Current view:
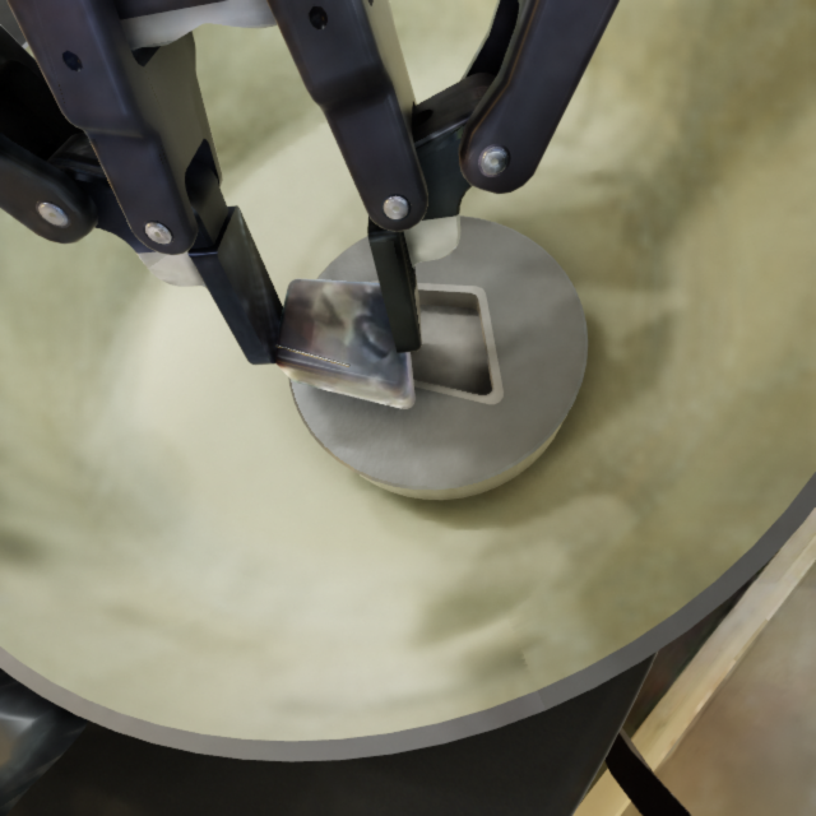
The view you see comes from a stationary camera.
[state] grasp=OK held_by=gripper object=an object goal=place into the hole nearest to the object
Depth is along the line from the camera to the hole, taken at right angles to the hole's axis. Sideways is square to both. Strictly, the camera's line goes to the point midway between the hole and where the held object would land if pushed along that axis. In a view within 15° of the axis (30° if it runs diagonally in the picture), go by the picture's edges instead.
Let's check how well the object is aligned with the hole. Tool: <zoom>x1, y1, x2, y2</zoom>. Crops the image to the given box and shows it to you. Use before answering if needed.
<zoom>150, 170, 610, 630</zoom>
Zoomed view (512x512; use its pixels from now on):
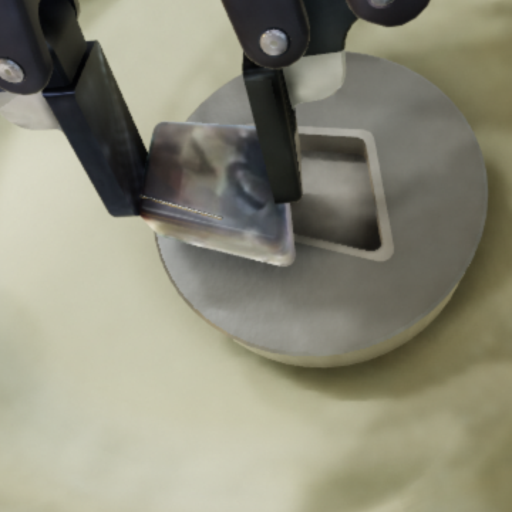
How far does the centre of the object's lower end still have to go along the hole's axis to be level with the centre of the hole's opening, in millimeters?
4.9 mm
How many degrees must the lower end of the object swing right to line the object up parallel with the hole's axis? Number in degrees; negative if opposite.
2
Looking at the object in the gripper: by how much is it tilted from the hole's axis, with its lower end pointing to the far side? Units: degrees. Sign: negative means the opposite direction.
-3
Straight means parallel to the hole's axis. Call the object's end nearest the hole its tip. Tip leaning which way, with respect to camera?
Toward the camera.
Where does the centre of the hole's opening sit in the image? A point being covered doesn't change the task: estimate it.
(310, 187)
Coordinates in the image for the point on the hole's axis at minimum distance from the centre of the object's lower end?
(308, 179)
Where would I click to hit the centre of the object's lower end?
(230, 205)
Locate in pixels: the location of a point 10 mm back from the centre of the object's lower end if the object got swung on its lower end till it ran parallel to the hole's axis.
(219, 190)
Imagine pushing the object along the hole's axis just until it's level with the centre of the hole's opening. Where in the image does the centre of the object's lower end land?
(234, 212)
